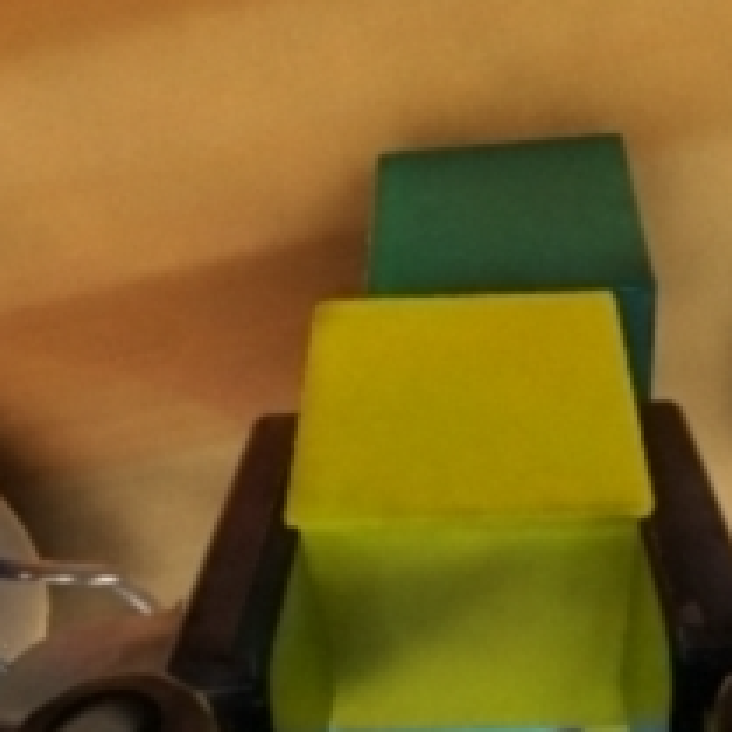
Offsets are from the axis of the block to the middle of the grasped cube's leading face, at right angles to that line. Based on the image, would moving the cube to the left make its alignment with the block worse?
Yes

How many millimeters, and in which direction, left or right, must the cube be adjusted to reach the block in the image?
5.0 mm, right

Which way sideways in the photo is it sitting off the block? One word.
left

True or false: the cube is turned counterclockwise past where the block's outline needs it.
False

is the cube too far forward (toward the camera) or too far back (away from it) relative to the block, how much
too far forward, 0.9 mm
